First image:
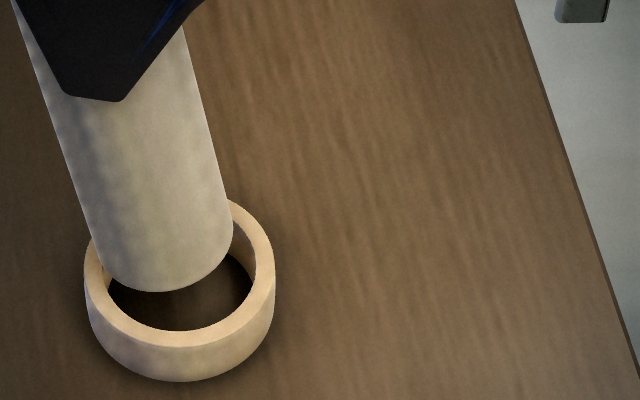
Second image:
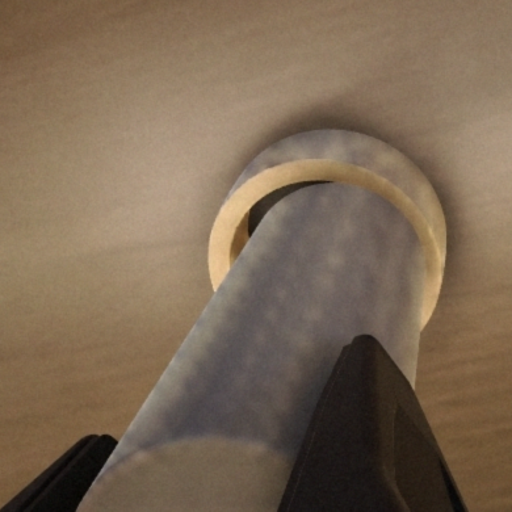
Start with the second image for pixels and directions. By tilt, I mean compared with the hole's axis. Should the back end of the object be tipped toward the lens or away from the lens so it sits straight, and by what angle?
Away from the lens, 8.8°
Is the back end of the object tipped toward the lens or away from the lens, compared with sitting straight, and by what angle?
Toward the lens, 8.8°
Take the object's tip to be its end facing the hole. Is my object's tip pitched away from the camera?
Yes.
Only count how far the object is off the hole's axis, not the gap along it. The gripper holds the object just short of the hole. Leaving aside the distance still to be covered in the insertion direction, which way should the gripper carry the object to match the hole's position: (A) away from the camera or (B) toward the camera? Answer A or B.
A
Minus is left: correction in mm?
-2.2 mm
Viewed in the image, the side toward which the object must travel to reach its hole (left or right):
Left
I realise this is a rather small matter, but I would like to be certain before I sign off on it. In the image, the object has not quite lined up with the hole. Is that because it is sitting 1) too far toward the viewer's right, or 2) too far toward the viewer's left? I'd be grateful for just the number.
1
